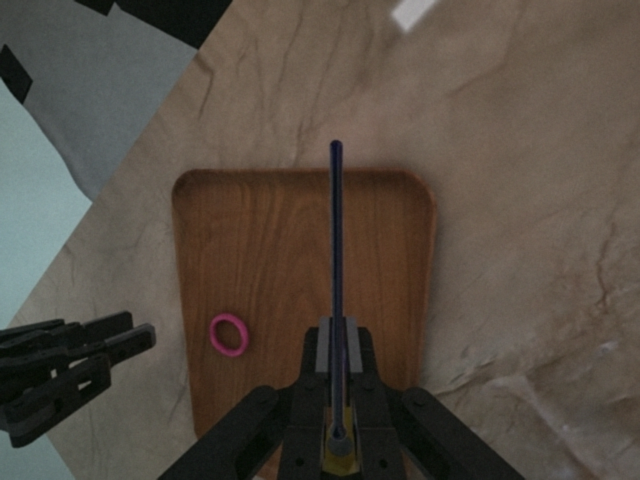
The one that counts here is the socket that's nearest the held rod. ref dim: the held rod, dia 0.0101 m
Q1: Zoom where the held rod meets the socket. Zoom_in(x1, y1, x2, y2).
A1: zoom_in(270, 360, 390, 480)
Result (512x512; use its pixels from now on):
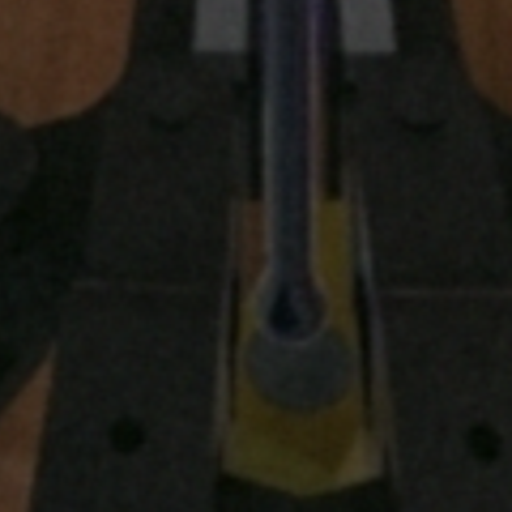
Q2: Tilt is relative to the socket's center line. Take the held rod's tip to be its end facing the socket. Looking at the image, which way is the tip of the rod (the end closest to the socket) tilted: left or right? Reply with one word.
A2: right
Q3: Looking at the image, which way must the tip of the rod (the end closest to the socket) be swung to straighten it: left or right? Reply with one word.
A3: left
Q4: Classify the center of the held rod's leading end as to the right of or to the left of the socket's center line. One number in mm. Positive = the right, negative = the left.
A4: -1.2
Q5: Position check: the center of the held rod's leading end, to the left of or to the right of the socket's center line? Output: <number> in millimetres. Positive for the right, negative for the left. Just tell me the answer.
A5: -1.2
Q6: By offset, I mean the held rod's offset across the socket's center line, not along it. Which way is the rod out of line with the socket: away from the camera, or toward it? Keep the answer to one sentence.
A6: It is out of line toward the camera.
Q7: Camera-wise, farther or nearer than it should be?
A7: Nearer
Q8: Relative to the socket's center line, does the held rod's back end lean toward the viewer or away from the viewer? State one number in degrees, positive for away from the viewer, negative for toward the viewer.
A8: 0
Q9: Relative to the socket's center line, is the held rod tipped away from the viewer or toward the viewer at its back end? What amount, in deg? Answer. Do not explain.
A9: 0°
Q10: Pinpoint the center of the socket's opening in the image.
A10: [299, 361]
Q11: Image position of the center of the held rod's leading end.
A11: [291, 329]
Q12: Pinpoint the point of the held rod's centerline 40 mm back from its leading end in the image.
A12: [289, 64]
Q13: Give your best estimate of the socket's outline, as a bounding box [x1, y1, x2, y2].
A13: [248, 318, 350, 408]
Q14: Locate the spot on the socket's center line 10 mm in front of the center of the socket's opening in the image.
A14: [301, 303]
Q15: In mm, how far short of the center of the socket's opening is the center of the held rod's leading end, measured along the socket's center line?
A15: 14.8 mm
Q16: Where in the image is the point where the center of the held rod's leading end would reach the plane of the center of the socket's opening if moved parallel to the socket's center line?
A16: [287, 419]
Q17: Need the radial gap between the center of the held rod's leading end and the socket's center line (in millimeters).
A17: 9.3 mm
